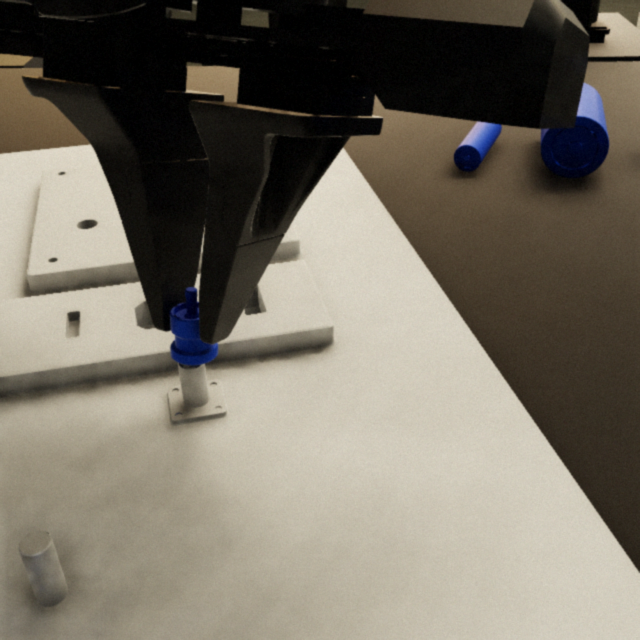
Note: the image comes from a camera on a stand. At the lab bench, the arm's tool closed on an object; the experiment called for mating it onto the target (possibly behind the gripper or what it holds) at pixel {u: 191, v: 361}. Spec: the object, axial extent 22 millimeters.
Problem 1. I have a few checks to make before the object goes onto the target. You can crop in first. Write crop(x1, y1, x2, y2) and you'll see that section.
crop(140, 280, 260, 400)
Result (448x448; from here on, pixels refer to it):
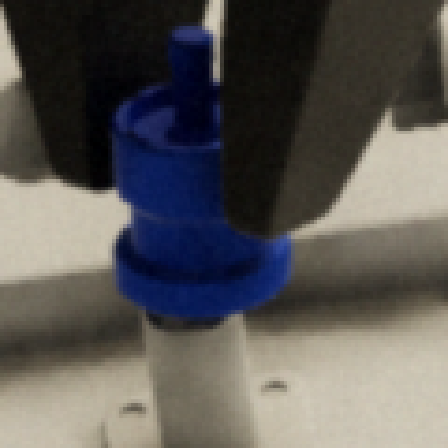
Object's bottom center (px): (203, 276)
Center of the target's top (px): (190, 305)
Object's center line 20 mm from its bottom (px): (192, 57)
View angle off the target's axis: 53.7 deg
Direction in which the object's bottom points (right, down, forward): [-0.03, 0.89, 0.46]
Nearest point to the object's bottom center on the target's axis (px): (185, 272)
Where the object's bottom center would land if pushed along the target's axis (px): (208, 309)

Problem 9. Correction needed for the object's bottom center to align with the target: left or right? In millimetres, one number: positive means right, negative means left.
-1.4

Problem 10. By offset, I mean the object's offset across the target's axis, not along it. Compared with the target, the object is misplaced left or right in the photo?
Right

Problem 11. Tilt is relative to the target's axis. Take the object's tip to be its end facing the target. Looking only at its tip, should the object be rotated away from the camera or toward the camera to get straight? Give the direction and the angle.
Away from the camera, 5.6°

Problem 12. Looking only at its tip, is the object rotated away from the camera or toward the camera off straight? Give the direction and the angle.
Toward the camera, 5.6°

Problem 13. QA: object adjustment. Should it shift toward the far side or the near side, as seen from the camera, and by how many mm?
Far side, 0.9 mm

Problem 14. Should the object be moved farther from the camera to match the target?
Yes

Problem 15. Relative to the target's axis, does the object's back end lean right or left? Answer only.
Right

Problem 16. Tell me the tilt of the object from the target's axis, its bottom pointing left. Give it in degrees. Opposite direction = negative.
4.1
